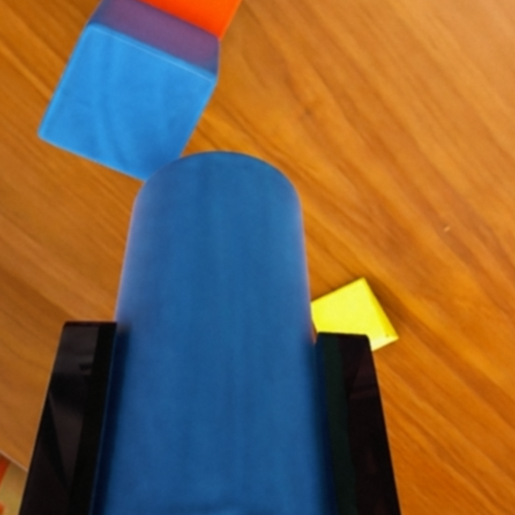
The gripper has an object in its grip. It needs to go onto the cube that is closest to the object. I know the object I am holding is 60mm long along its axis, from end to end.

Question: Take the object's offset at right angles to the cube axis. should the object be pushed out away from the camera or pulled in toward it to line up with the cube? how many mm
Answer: pulled in toward the camera, 3.7 mm
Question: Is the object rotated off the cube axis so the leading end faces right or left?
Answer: left
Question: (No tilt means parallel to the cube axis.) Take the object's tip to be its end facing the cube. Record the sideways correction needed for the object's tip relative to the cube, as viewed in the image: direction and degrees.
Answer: Right, 2°
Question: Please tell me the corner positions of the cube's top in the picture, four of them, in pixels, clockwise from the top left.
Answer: [85, 19], [220, 79], [163, 191], [33, 139]
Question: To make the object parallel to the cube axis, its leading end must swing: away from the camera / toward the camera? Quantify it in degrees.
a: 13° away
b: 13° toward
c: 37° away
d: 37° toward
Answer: a
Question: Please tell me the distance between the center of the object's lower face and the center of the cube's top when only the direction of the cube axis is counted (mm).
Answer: 30.8 mm
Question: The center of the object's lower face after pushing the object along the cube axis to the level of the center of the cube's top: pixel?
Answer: [220, 140]
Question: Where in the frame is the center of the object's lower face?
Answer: [217, 214]
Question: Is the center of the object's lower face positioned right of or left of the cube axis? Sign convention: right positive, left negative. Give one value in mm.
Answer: 20.7
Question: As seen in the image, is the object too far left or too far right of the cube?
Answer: Too far right
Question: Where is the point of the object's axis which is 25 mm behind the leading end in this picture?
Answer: [214, 330]
